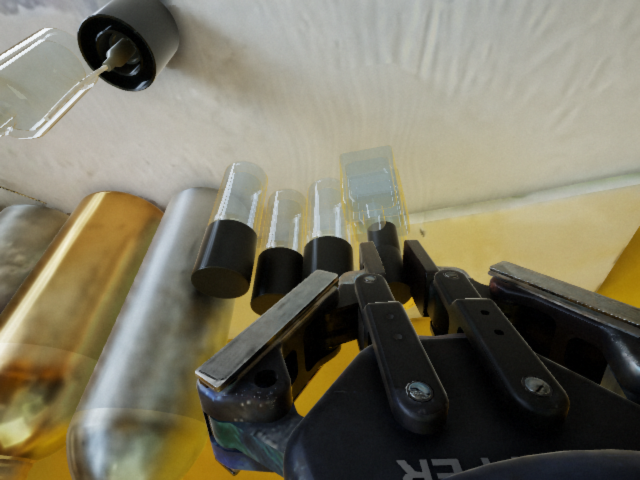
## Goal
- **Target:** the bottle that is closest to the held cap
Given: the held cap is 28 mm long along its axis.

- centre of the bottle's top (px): (374,223)
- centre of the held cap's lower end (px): (383,258)
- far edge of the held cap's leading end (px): (385,270)
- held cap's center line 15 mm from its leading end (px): (388,277)
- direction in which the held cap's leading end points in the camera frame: [-0.02, -0.62, 0.78]
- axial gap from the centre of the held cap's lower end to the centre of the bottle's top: 2.01 cm
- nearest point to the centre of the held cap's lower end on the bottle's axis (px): (378,251)
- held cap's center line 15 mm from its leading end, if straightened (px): (386,281)
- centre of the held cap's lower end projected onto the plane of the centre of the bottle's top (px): (379,231)
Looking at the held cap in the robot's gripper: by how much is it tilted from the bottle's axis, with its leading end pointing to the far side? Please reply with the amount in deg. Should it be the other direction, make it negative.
10
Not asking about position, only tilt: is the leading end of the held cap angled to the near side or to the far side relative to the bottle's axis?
far side
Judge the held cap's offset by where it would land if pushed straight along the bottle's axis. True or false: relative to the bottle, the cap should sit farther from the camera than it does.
False
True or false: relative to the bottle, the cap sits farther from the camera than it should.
True
